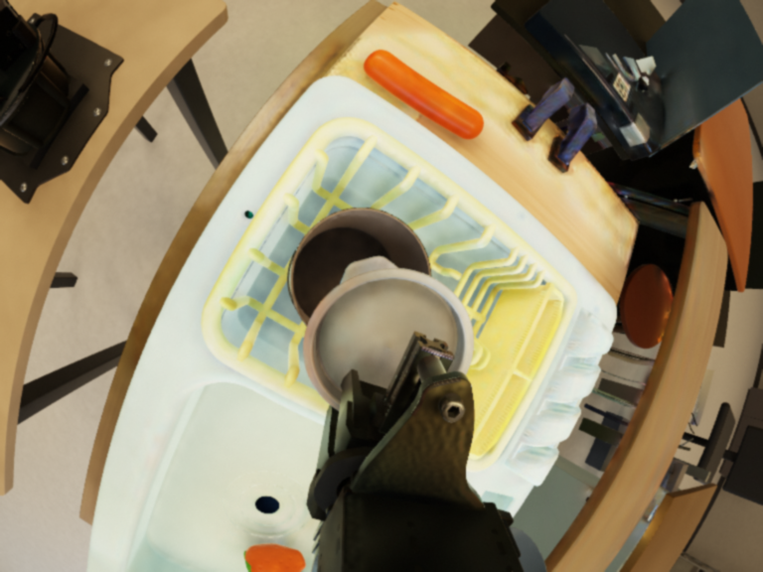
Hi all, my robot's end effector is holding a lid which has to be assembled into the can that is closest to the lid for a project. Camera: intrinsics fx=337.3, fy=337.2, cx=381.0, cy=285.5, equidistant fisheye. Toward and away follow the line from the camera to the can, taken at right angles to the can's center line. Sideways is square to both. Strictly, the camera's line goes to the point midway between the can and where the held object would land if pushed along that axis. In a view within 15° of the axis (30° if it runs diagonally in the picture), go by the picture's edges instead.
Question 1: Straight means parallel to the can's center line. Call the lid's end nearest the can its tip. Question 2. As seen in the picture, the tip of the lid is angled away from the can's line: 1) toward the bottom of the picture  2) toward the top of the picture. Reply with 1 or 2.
2

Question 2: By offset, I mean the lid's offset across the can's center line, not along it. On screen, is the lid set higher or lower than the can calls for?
lower

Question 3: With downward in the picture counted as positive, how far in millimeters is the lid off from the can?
+22 mm

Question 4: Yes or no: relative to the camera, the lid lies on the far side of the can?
Yes

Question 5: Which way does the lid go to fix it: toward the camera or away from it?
Toward the camera, 15 mm.

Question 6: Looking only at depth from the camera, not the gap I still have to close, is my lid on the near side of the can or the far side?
It's on the far side.

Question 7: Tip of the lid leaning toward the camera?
No

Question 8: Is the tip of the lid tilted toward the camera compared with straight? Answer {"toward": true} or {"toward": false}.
{"toward": false}

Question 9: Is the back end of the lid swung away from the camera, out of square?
No
